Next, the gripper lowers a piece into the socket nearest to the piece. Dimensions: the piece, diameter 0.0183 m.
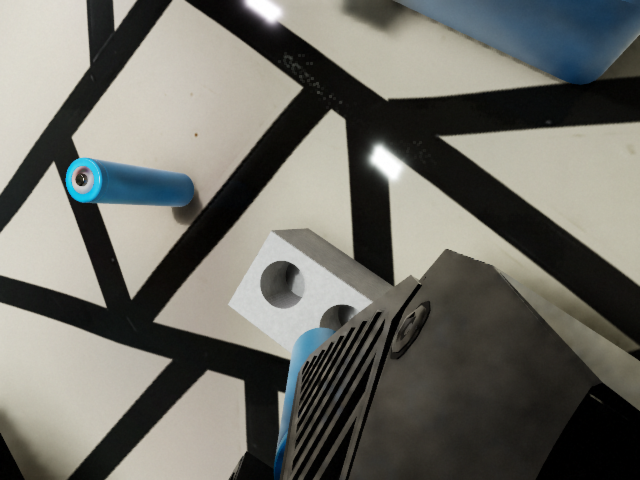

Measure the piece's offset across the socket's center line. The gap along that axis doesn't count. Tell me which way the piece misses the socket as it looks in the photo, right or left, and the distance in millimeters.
Right, 2.2 millimeters
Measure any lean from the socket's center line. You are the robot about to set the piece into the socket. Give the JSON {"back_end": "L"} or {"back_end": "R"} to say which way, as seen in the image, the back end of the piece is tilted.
{"back_end": "R"}
